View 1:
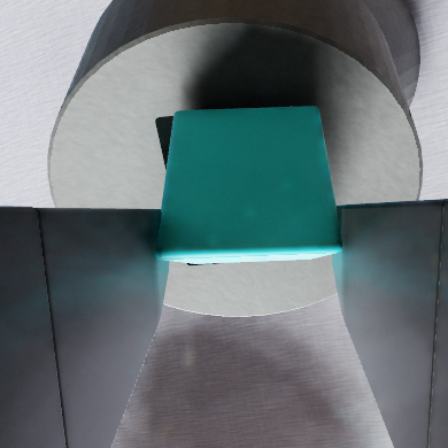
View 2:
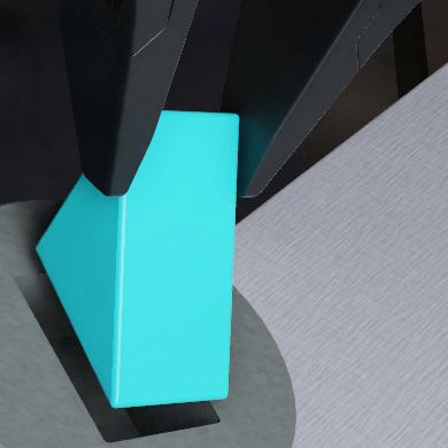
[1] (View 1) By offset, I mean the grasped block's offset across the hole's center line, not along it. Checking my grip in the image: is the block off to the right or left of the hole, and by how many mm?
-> Right, 3 mm

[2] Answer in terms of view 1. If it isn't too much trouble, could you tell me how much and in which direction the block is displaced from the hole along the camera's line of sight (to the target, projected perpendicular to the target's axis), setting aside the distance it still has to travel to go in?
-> 4 mm toward the camera

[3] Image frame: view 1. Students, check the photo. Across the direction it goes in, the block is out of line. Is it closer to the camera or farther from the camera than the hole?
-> Closer

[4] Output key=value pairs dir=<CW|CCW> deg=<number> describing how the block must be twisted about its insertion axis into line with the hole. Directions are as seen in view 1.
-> dir=CCW deg=4

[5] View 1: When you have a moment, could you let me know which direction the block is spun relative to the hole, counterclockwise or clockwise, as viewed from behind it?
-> Clockwise
